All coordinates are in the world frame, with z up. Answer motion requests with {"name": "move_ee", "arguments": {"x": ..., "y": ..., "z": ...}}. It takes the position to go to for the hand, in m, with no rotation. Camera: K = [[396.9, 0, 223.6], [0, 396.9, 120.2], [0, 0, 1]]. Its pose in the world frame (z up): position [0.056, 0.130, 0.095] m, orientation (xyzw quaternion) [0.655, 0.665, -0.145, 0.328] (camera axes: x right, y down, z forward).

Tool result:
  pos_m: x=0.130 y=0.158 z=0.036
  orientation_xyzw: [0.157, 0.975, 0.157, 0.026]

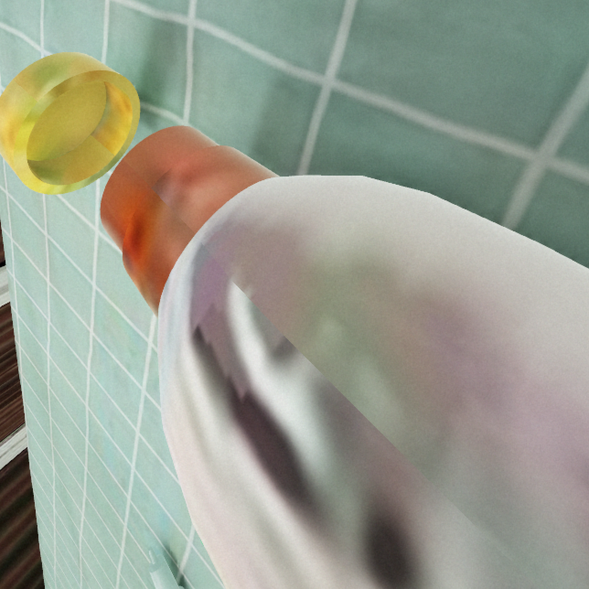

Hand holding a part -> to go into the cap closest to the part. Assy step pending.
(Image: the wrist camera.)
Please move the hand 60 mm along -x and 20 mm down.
{"name": "move_ee", "arguments": {"x": 0.070, "y": 0.158, "z": 0.016}}
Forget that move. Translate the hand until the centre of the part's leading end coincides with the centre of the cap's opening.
{"name": "move_ee", "arguments": {"x": 0.120, "y": 0.126, "z": 0.037}}
